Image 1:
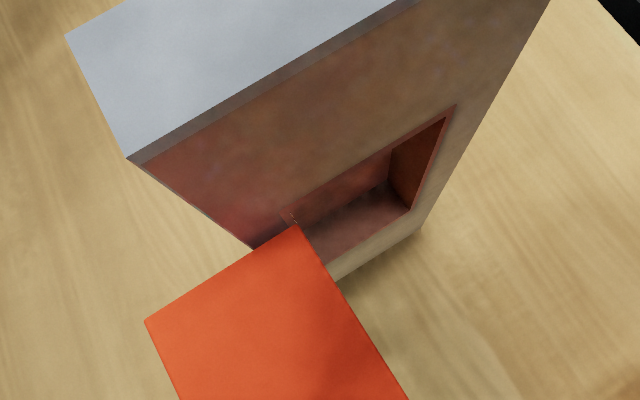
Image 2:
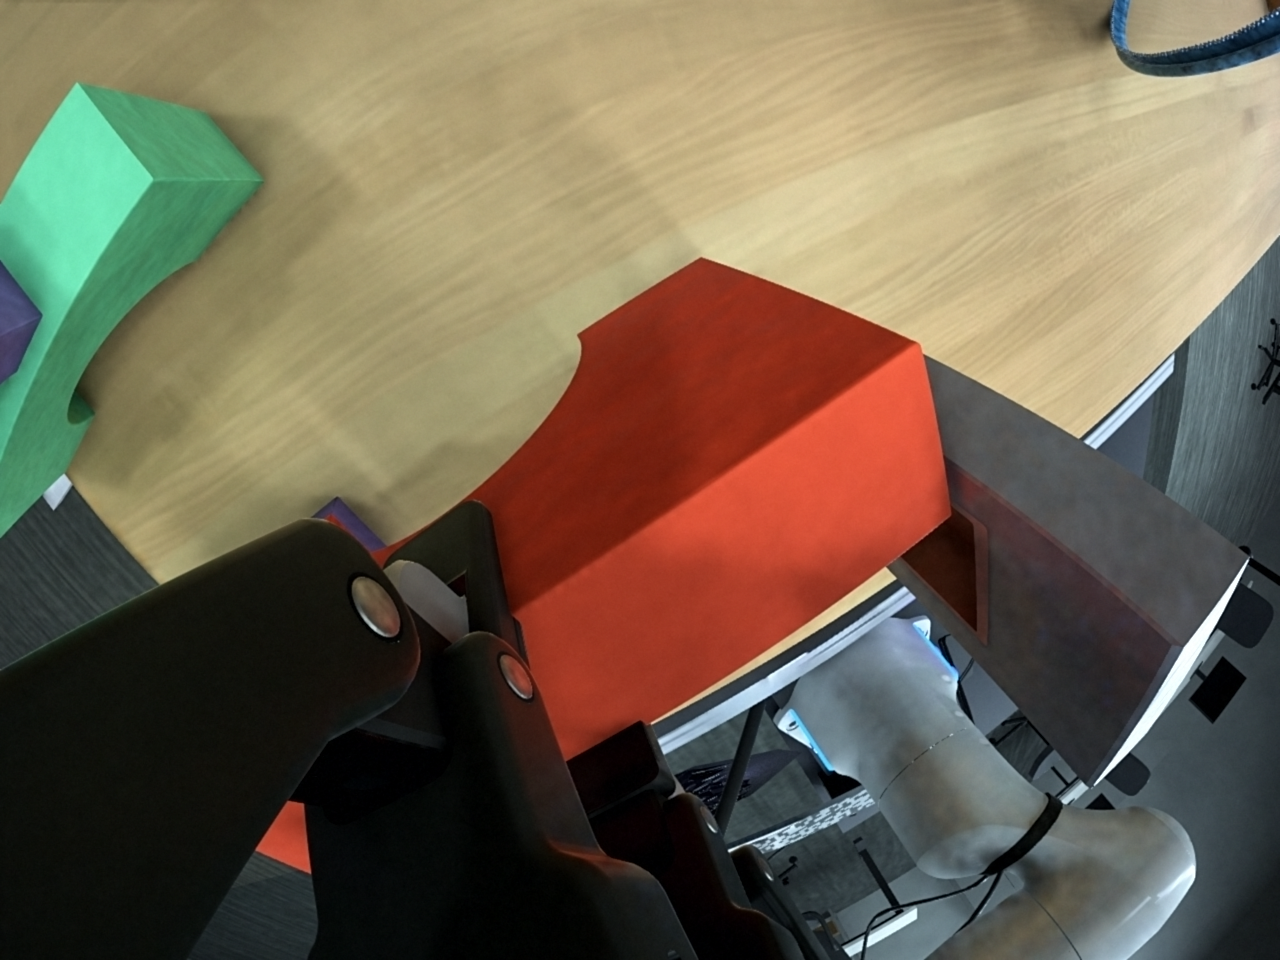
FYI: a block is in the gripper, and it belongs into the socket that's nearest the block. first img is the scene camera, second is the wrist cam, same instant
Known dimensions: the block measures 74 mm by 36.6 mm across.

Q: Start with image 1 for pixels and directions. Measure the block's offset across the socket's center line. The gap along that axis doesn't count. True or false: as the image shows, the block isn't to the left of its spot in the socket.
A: False
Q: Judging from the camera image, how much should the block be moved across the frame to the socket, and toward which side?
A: 36.9 mm toward the right
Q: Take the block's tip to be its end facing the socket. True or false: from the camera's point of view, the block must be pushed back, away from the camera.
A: False
